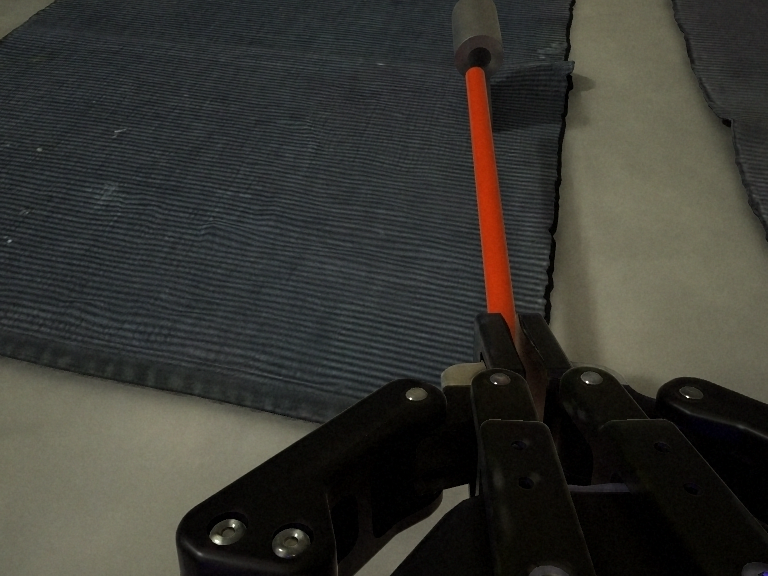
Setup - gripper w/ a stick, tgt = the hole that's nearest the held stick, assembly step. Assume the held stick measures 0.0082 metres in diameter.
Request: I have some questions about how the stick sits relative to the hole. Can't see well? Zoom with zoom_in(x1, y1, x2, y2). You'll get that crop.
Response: zoom_in(410, 10, 510, 110)
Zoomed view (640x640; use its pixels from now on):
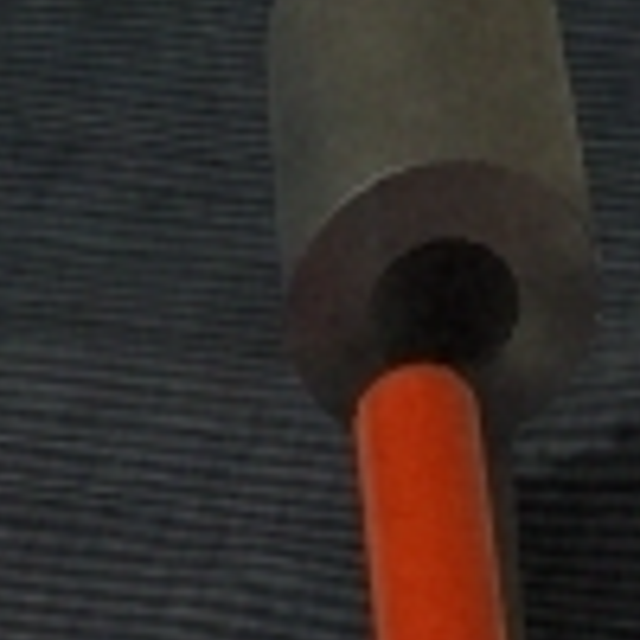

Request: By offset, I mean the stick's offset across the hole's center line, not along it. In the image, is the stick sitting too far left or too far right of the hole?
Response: Left

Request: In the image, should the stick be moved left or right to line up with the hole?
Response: Right

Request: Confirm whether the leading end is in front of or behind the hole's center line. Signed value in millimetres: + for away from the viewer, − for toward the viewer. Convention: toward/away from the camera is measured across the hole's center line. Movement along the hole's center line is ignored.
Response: 1

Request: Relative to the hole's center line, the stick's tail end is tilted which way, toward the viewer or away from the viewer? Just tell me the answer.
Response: away

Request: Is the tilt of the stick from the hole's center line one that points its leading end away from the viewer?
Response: no
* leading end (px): (415, 415)
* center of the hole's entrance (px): (443, 311)
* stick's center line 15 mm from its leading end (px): (431, 555)
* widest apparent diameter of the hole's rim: 158 px
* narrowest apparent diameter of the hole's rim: 138 px
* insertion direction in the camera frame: [0.04, -0.77, 0.64]
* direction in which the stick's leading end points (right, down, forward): [0.02, -0.81, 0.59]

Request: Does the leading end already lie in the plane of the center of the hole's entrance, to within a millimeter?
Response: no
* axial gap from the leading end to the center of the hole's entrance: 12 mm
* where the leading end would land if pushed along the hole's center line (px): (406, 325)
